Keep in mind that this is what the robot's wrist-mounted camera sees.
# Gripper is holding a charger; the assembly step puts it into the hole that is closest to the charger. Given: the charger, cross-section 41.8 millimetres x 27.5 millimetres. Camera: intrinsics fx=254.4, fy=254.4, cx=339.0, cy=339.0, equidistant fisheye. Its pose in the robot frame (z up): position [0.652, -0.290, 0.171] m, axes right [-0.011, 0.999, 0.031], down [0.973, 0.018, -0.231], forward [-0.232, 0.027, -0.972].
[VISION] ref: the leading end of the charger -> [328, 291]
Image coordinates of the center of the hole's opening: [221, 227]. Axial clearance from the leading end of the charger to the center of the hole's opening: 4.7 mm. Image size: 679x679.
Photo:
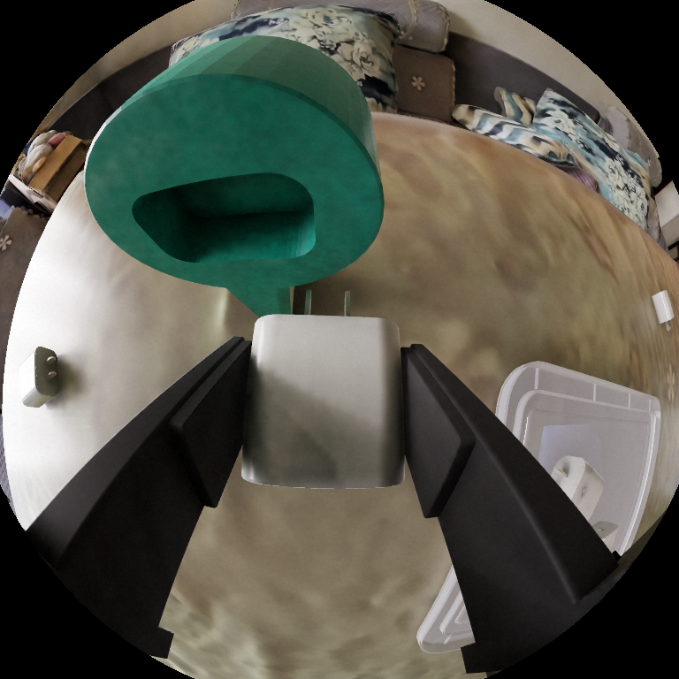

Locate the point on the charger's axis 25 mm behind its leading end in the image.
[325, 363]

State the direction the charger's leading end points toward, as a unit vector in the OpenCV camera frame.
[0.01, -0.93, 0.37]

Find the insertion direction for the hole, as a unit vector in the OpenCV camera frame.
[0.01, -0.97, 0.23]

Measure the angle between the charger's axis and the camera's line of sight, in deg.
57.7

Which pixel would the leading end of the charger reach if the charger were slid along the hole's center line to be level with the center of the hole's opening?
[328, 279]

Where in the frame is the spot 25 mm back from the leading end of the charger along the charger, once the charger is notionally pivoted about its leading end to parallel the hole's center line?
[326, 366]

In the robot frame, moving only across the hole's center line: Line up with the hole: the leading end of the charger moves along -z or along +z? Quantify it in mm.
30.2 mm +z

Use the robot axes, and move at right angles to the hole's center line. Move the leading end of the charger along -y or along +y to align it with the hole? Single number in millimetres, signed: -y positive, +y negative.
+26.8

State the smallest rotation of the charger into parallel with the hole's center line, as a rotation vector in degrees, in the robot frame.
[0, 8, 0]

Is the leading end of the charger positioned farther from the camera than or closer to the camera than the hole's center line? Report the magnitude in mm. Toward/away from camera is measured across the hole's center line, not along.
23.1 mm farther

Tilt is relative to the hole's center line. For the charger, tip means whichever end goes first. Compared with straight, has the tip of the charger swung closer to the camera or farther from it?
farther

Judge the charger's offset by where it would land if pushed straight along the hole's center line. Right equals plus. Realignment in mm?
-33.1 mm

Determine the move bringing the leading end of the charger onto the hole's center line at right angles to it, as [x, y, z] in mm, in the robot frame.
[0.0, -26.8, 30.2]

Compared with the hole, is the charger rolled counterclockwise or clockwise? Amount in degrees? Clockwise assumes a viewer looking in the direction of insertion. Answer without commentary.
0.4° clockwise

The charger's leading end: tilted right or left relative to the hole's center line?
right

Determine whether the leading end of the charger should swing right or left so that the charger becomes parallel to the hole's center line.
left
